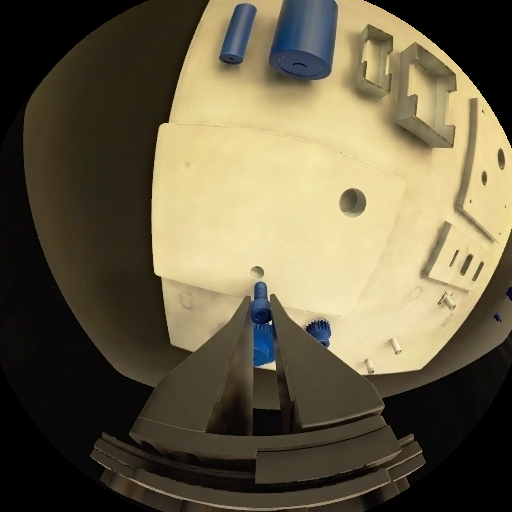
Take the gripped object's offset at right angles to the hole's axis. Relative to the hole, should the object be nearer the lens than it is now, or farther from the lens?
Nearer
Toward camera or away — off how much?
8.3 mm away from the camera.
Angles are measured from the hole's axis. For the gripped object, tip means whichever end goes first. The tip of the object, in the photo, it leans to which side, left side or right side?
left
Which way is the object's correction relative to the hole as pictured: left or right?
Left
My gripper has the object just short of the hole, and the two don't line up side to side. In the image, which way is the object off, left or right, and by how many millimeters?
Right, 3.8 mm
